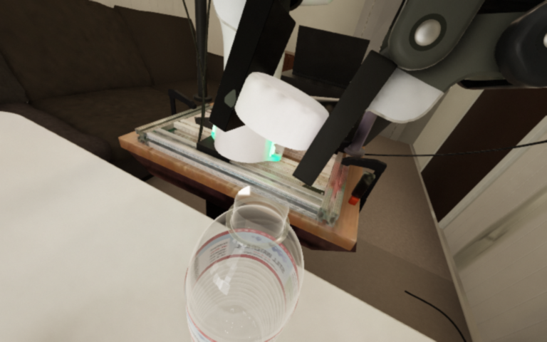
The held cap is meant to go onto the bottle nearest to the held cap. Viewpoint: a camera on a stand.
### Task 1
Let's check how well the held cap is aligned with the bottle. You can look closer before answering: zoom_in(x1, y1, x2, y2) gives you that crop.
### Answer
zoom_in(170, 30, 410, 270)
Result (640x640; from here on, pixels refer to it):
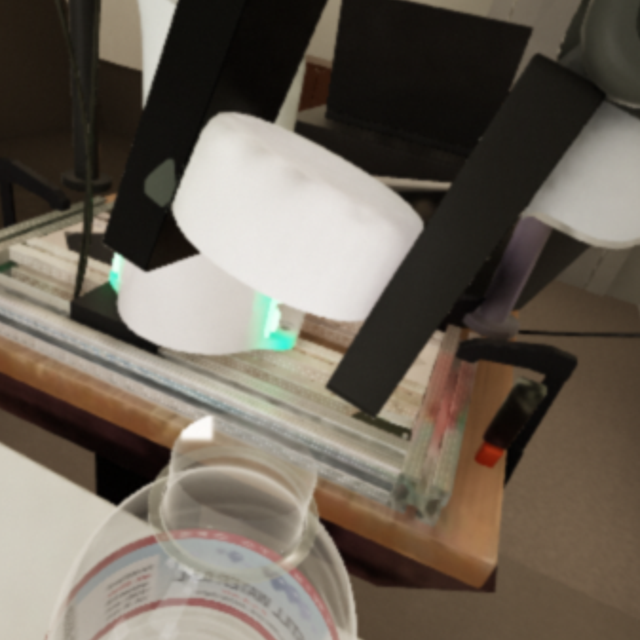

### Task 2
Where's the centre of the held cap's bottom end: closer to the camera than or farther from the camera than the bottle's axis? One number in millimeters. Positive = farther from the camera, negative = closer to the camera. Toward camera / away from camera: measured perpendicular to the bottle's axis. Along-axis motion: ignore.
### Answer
3

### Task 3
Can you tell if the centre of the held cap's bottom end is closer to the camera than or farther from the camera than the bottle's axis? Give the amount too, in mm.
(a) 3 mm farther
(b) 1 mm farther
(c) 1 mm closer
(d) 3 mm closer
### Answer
a

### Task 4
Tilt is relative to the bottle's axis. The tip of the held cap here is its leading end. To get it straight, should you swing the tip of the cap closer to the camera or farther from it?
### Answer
farther

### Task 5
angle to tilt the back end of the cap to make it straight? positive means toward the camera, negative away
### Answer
+4°

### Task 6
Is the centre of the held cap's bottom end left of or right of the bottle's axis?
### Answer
left
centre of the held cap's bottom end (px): [280, 255]
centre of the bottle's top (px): [245, 460]
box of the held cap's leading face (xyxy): [171, 196, 380, 323]
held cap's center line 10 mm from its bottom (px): [318, 179]
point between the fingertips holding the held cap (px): [261, 307]
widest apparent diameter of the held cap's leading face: 234 px
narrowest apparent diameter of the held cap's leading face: 75 px
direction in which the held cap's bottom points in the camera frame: [-0.43, 0.76, 0.49]
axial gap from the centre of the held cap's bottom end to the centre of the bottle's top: 32 mm
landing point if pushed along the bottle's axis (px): [240, 443]
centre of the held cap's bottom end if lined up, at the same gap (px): [289, 268]
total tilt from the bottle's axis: 15 degrees
